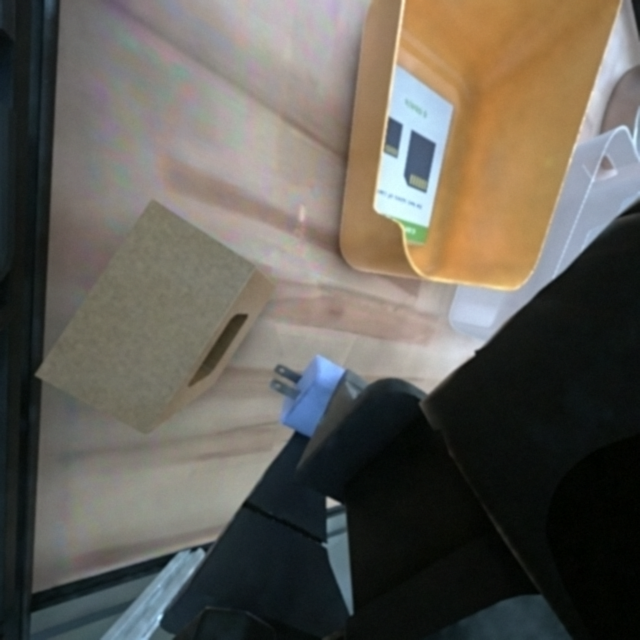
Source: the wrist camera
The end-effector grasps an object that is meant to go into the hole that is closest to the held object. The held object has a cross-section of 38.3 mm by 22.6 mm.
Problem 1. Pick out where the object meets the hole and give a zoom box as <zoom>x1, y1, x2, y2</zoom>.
<zoom>160, 220, 420, 480</zoom>
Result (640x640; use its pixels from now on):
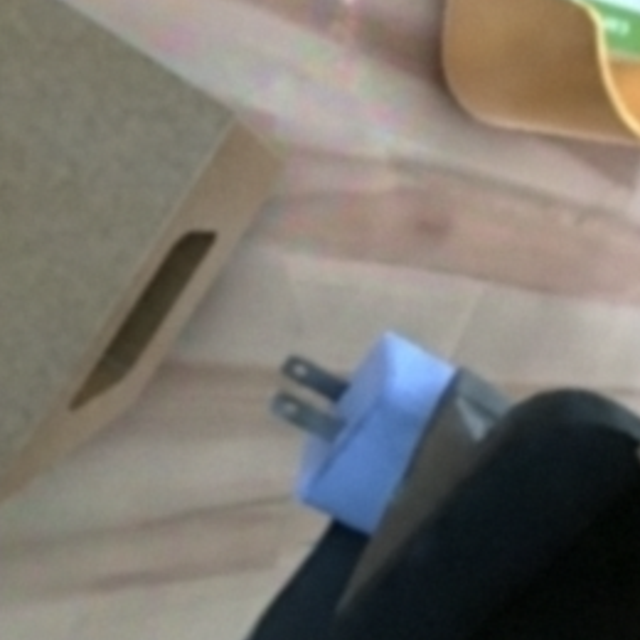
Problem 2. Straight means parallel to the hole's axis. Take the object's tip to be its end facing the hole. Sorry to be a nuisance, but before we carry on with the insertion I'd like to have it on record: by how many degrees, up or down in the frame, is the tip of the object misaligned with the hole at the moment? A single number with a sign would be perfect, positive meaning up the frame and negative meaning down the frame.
-3°
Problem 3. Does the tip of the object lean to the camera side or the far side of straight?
It leans to the camera side, by 8°.
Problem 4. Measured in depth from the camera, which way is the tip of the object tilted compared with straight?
Toward the camera
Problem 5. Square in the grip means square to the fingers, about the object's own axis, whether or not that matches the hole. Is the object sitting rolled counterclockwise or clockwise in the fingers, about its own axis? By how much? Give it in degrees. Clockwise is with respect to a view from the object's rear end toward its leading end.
0 degrees
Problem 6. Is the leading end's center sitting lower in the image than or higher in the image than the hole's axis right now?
Higher
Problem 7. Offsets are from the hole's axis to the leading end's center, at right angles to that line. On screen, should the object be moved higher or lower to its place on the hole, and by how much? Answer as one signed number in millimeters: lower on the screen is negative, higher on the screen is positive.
-1.9 mm
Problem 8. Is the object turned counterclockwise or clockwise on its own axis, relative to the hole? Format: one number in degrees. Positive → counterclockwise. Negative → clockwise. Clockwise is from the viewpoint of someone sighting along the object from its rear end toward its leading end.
17
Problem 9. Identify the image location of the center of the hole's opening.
(151, 313)
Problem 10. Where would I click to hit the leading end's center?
(279, 378)
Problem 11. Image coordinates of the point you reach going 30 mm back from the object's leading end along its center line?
(393, 438)
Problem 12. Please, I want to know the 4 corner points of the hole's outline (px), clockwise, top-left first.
(182, 230), (222, 230), (127, 377), (58, 420)
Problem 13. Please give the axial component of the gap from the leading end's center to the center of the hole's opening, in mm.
29.3 mm
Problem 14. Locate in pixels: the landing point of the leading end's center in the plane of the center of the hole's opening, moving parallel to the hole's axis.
(160, 307)
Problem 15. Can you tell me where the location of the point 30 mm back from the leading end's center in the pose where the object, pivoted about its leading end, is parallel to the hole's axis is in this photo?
(395, 448)
